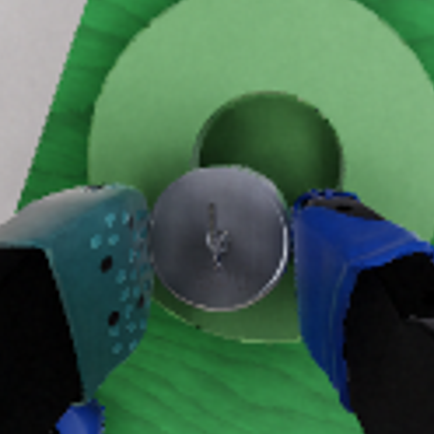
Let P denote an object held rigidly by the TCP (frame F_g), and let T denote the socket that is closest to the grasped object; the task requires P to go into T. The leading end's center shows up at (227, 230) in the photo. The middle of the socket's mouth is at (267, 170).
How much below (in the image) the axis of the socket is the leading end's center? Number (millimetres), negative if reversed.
11
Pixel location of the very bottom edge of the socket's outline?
(267, 246)
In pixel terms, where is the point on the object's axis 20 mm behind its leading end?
(214, 245)
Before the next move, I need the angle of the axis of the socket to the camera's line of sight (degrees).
4°
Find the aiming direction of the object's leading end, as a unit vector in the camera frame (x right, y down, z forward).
[0.03, -0.17, 0.98]
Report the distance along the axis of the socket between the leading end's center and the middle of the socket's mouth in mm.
Can't tell exactly from nearly end-on: probably 0 to 10 mm. A side view would help.
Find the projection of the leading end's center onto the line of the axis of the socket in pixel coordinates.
(267, 171)
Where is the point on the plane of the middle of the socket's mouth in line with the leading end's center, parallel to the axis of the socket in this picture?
(228, 228)
